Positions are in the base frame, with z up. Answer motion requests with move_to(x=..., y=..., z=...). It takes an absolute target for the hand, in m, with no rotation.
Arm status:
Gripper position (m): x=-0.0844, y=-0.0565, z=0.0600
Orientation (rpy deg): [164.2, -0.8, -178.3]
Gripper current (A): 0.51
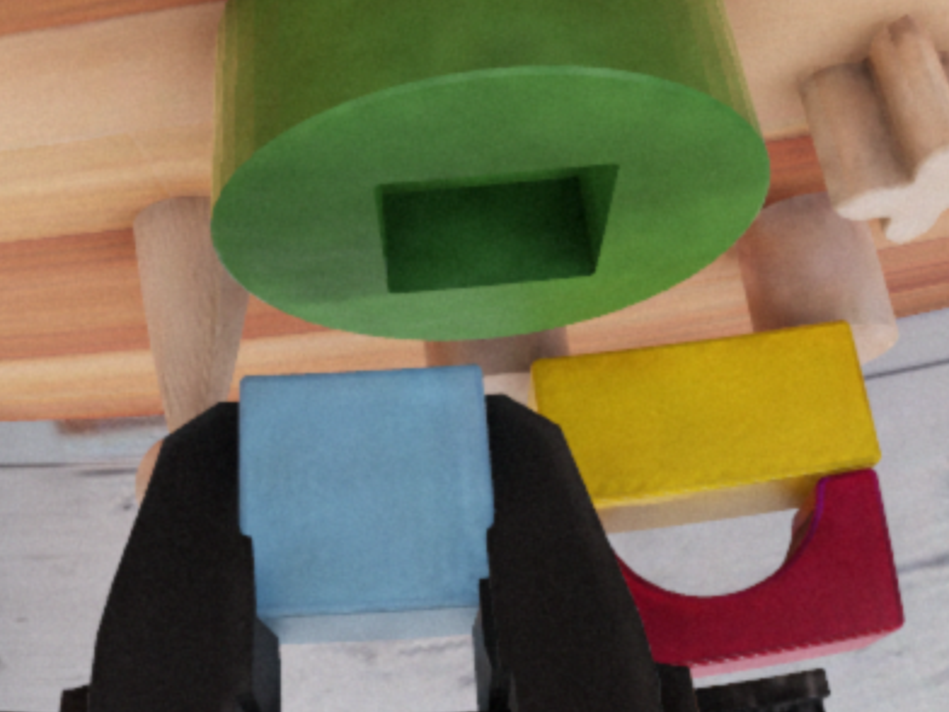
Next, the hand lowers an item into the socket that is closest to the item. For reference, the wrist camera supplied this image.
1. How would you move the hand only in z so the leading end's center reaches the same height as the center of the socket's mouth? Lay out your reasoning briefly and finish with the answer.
Now at x=-0.0844, y=-0.0565, z=0.0600
Move by x=0.0000, y=0.0000, z=-0.0235
x: -0.0844 + 0.0000 = -0.0844
y: -0.0565 + 0.0000 = -0.0565
z: 0.0600 - 0.0235 = 0.0365
Answer: move_to(x=-0.0844, y=-0.0565, z=0.0365)
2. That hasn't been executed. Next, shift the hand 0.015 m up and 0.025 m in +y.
move_to(x=-0.0844, y=-0.0315, z=0.0750)
